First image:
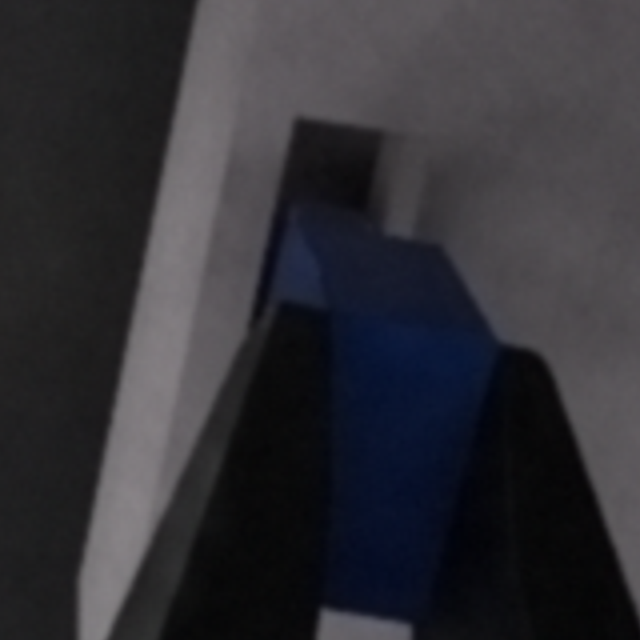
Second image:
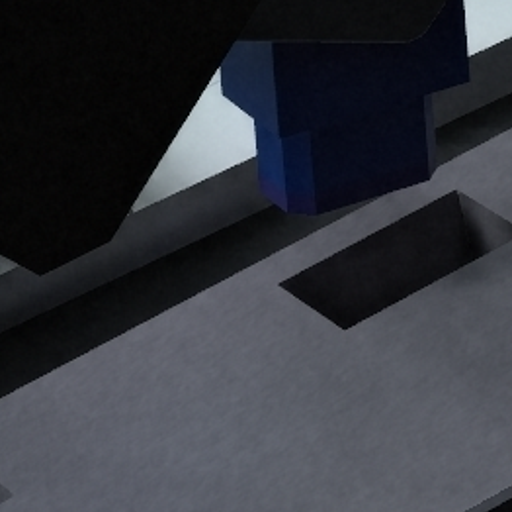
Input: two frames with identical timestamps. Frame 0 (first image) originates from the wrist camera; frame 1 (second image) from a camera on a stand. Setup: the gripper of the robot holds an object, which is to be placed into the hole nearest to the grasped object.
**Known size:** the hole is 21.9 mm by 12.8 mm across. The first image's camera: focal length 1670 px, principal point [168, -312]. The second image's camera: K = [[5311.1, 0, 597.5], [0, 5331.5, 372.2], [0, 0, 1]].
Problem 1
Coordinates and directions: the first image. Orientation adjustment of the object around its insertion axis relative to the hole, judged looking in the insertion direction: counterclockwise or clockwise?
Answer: counterclockwise

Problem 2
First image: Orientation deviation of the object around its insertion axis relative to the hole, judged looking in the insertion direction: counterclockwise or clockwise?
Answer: clockwise

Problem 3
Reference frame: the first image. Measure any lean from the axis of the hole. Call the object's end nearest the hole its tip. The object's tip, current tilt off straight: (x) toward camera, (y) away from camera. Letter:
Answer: y

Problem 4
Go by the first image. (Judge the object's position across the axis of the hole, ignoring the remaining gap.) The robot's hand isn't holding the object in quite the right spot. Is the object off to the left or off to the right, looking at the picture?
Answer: It's off to the left.

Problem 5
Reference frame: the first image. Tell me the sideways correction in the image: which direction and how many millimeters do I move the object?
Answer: Right, 4 mm

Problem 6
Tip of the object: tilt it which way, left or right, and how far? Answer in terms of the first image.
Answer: 4° to the right
